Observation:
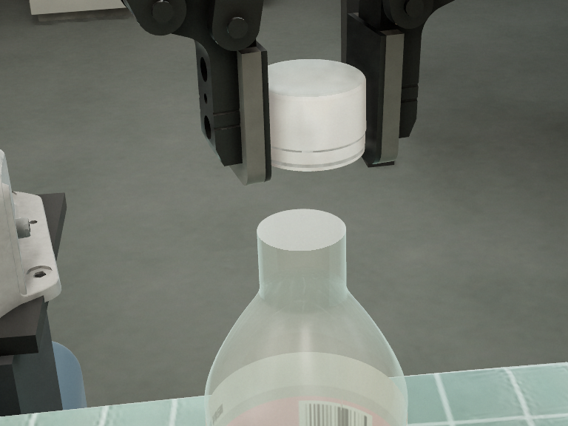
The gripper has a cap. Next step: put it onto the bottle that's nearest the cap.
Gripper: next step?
Move the cap 2.7 mm left and 4.3 mm away from the camera. Then push it straight on.
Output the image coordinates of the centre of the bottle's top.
(301, 229)
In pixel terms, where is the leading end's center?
(308, 148)
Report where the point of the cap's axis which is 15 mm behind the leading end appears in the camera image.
(308, 97)
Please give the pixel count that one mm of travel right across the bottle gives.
3.4
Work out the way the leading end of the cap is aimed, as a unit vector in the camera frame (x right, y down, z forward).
[0.02, 0.89, 0.45]
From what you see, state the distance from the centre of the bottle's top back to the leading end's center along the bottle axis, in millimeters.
27.4
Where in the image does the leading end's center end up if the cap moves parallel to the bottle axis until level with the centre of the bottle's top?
(310, 235)
